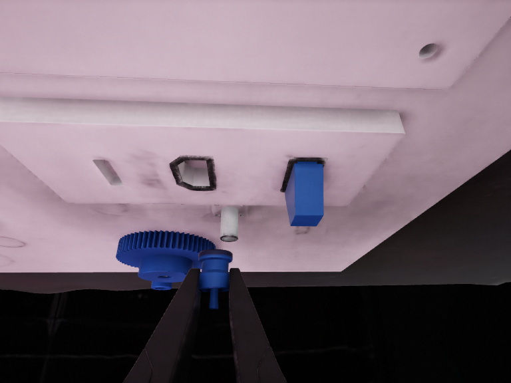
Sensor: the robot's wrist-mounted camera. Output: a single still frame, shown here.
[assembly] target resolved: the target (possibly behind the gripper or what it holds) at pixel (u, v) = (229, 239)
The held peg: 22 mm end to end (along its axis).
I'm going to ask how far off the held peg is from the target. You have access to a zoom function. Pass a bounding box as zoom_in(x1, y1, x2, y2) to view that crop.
zoom_in(150, 180, 300, 330)
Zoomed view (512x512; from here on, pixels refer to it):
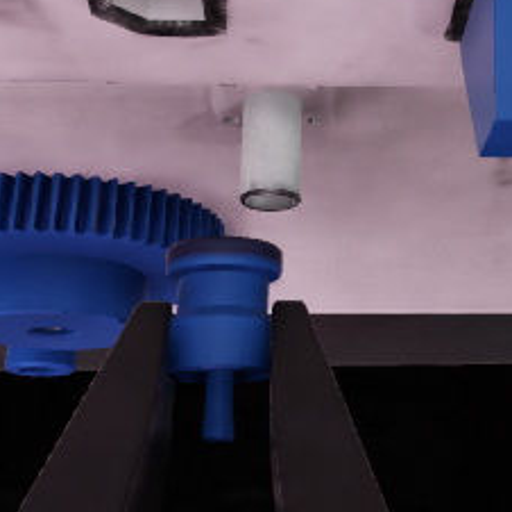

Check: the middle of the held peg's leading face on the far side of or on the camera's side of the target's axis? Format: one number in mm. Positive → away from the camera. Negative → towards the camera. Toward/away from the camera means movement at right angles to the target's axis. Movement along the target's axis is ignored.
-9

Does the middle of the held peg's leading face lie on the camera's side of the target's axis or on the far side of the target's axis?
camera's side

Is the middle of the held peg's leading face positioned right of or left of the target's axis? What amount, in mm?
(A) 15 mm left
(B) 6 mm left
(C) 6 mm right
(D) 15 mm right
B

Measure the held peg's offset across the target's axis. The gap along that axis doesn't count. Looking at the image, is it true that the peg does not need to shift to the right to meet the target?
No

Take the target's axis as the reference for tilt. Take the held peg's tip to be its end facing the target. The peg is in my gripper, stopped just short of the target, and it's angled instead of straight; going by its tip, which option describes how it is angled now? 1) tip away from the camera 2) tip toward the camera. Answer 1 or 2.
2

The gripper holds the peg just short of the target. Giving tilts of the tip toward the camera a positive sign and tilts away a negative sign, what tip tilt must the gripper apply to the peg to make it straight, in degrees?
-2°

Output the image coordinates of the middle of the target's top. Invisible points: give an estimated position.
[270, 202]

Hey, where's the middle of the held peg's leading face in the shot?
[225, 249]

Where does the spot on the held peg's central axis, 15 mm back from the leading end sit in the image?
[220, 376]

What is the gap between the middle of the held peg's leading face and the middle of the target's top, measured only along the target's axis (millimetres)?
9

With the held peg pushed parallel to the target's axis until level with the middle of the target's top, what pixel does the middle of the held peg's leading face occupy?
[228, 179]

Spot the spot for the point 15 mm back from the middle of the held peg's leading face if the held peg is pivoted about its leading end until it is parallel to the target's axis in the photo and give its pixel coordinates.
[219, 375]
